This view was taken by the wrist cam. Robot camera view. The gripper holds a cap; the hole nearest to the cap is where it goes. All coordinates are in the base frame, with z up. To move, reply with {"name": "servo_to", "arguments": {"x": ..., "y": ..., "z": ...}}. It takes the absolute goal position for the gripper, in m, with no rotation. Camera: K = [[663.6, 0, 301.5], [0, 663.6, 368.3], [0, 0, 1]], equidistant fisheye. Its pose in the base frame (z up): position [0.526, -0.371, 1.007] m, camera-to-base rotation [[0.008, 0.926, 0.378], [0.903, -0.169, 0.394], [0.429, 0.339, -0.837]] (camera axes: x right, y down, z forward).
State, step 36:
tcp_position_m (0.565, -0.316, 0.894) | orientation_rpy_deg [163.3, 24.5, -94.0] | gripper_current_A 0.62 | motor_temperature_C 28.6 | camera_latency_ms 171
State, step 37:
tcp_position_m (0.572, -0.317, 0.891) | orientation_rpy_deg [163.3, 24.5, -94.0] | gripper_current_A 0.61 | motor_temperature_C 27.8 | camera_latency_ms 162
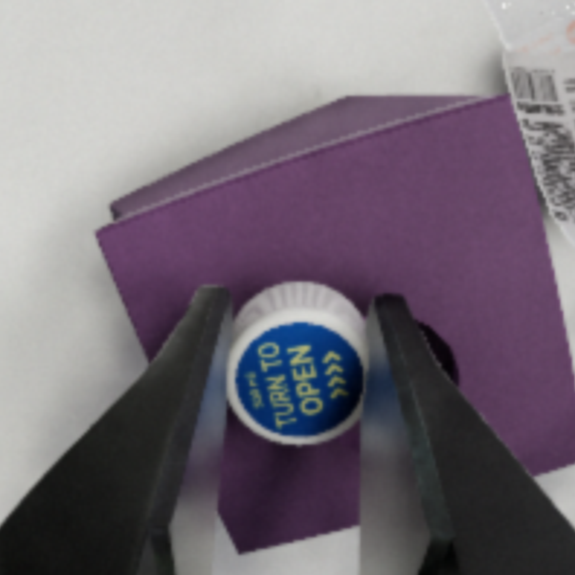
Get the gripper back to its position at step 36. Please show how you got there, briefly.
Now at (0.572, -0.317, 0.891)
Move by (-0.007, 0.001, 0.003)
x: 0.572 - 0.007 = 0.565
y: -0.317 + 0.001 = -0.316
z: 0.891 + 0.003 = 0.894
Answer: {"name": "servo_to", "arguments": {"x": 0.565, "y": -0.316, "z": 0.894}}
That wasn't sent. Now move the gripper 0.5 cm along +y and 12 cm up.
{"name": "servo_to", "arguments": {"x": 0.572, "y": -0.312, "z": 1.011}}
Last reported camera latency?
162 ms
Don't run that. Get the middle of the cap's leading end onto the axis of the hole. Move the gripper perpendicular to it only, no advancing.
{"name": "servo_to", "arguments": {"x": 0.582, "y": -0.301, "z": 0.900}}
